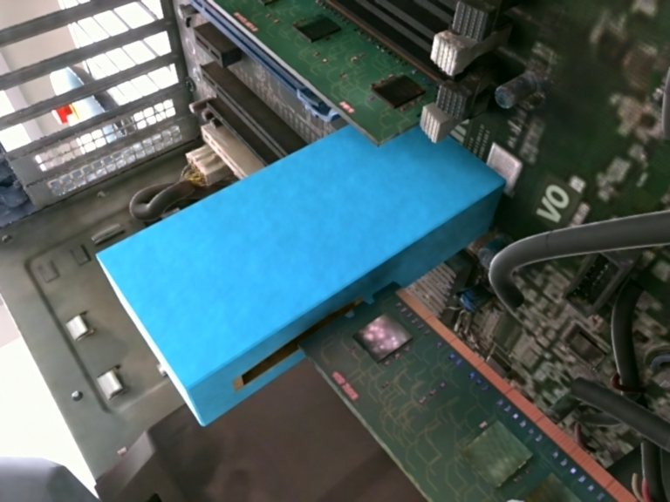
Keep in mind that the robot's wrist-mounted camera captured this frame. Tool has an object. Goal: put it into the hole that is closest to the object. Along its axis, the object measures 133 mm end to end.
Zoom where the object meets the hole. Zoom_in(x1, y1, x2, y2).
zoom_in(140, 112, 530, 502)
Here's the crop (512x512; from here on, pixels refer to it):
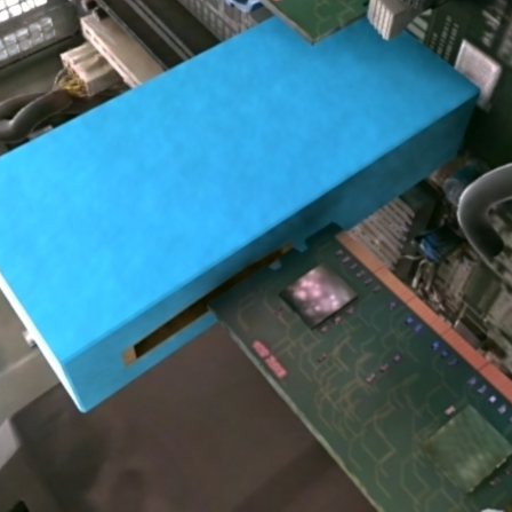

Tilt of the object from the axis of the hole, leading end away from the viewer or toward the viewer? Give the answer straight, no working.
away

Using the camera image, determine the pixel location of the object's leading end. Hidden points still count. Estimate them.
[273, 262]

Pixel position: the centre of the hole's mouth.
[212, 299]

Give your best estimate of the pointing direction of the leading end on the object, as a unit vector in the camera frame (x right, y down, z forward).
[-0.60, -0.58, 0.56]

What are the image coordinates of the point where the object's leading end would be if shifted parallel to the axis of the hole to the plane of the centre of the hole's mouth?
[266, 255]
